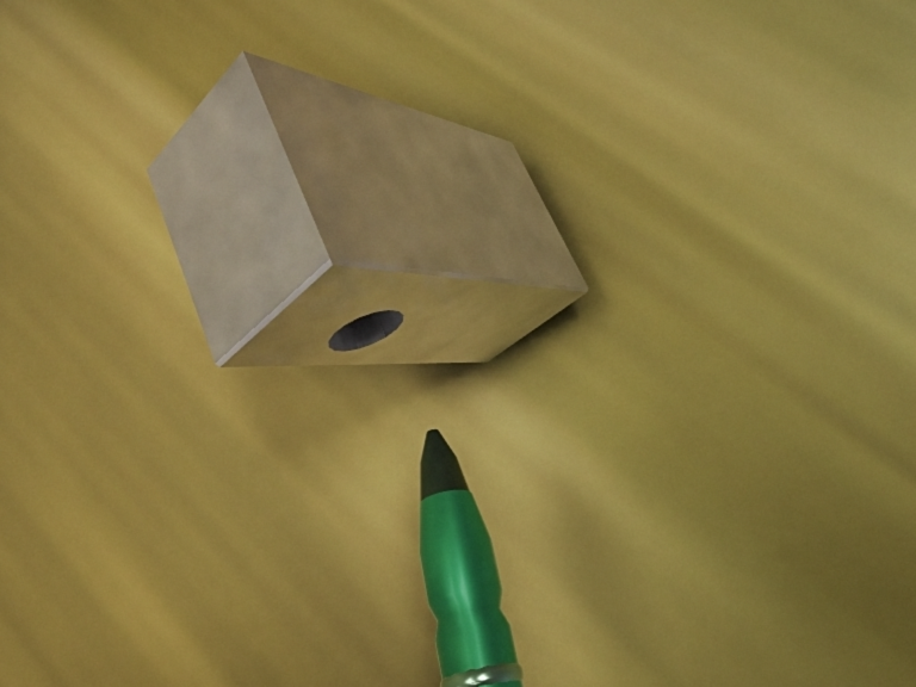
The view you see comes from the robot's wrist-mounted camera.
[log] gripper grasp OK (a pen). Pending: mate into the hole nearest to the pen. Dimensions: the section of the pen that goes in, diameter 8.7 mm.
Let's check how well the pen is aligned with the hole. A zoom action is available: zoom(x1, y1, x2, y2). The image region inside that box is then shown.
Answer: zoom(180, 190, 630, 640)
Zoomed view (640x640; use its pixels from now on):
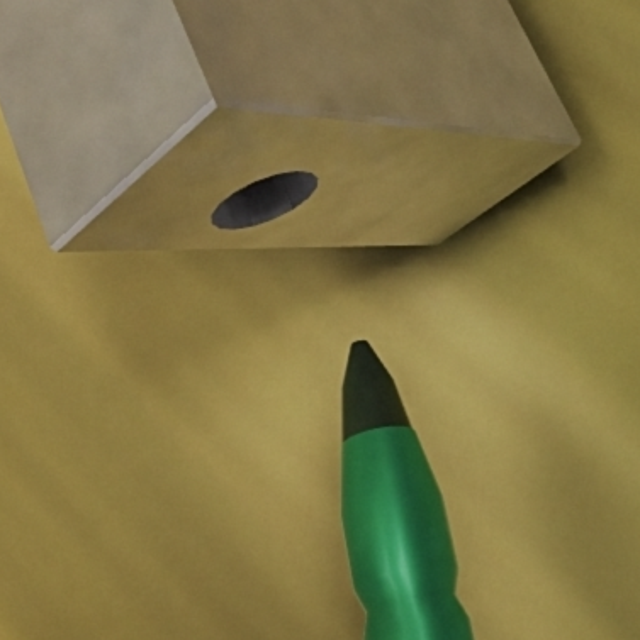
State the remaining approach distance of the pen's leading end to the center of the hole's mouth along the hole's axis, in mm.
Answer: 15.3 mm
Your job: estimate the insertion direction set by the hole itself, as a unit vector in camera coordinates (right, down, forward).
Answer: [-0.40, -0.86, 0.31]
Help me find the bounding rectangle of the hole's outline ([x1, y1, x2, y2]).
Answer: [211, 170, 318, 229]
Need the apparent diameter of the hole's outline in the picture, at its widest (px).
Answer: 116 px
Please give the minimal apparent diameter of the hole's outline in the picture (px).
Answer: 42 px
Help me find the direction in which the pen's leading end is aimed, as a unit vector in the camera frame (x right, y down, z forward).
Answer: [-0.20, -0.87, 0.45]
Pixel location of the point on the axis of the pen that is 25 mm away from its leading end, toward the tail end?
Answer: (416, 630)
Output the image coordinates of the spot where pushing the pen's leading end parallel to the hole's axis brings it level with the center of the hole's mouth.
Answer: (295, 196)
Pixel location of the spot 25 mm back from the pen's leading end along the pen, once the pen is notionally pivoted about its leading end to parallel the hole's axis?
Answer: (476, 613)
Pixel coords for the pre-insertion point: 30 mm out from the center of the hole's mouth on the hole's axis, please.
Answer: (395, 508)
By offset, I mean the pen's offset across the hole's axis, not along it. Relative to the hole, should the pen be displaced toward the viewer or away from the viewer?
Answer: Toward the viewer
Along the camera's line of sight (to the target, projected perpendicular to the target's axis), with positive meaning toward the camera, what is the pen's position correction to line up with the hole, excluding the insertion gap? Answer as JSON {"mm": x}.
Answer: {"mm": 1.9}
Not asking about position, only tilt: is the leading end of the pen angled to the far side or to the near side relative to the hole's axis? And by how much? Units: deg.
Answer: far side, 8 degrees
